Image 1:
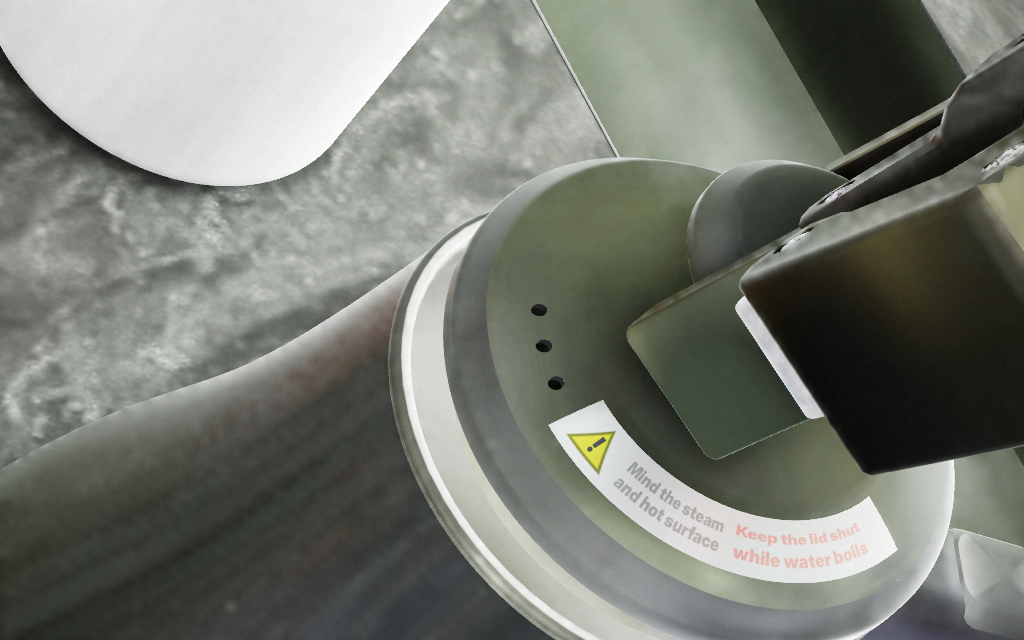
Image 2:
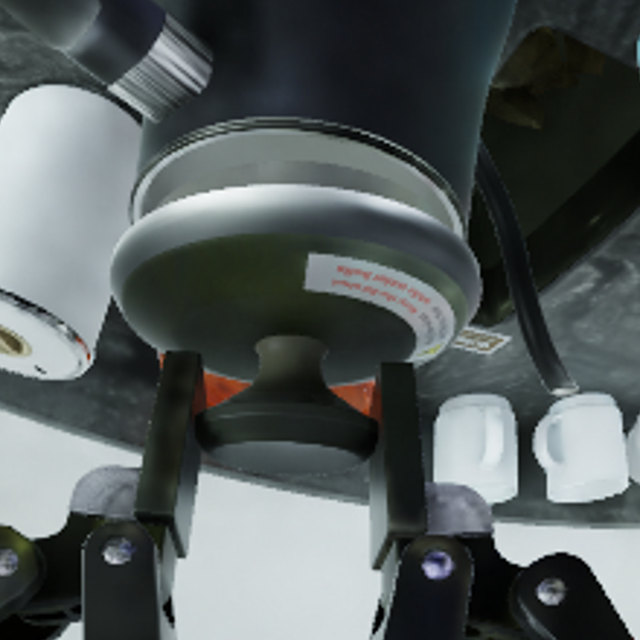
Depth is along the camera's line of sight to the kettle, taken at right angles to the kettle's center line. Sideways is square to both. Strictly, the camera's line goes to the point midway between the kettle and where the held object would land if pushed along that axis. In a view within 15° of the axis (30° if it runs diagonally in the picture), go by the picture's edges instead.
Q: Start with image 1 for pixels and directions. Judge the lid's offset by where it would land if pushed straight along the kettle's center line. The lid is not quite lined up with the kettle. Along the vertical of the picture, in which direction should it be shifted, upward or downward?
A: Upward
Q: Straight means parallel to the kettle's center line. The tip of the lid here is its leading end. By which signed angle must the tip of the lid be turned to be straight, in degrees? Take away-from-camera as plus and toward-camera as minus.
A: -4°
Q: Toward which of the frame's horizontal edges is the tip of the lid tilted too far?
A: Toward the bottom edge
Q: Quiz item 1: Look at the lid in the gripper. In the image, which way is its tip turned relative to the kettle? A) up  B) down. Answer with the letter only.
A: B
